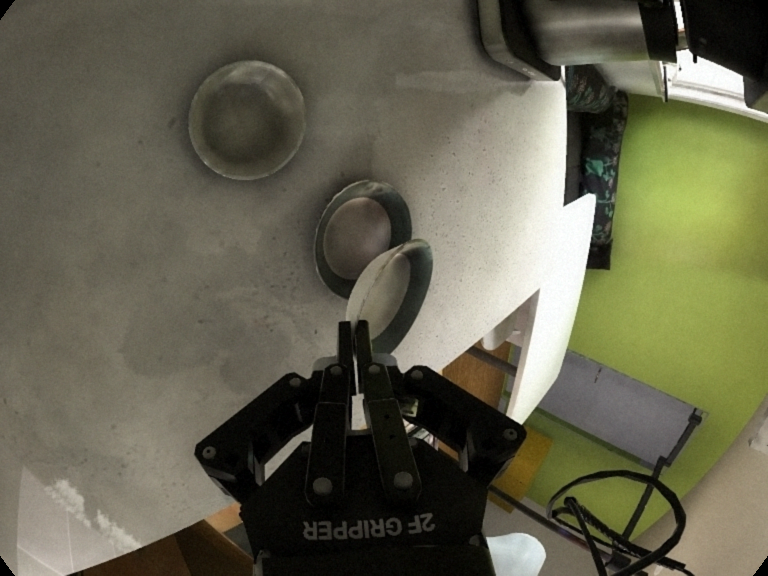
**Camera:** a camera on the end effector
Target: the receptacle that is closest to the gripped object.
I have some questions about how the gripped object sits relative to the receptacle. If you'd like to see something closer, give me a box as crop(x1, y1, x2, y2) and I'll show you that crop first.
crop(210, 110, 530, 430)
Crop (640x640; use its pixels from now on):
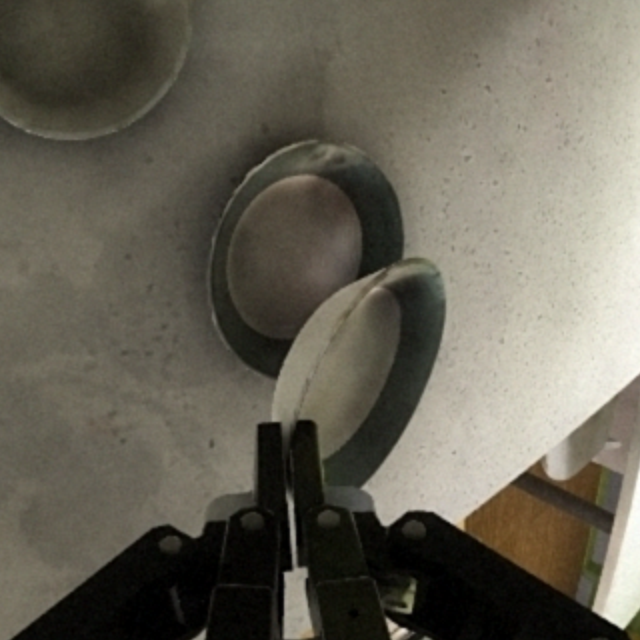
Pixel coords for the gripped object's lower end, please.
(326, 366)
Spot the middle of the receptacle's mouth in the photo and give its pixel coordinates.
(317, 263)
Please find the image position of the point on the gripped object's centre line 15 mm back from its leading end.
(363, 385)
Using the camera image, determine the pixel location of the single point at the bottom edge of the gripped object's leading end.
(292, 444)
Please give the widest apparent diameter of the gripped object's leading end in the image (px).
173
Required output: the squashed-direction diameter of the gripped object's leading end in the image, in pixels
79
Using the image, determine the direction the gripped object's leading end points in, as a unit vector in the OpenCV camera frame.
[-0.81, -0.39, 0.43]
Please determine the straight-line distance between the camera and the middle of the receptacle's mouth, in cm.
23.4 cm
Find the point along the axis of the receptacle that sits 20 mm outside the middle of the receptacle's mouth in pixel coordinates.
(353, 274)
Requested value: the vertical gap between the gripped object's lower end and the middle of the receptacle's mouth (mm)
26.8
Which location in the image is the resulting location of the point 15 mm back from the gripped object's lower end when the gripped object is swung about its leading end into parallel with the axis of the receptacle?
(356, 381)
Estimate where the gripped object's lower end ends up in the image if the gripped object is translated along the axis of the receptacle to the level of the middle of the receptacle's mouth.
(279, 343)
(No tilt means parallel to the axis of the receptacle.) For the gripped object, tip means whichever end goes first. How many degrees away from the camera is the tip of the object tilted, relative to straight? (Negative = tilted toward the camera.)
-18°
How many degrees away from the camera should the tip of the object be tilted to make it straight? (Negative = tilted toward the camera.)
18°
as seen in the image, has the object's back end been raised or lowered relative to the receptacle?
it's been lowered.
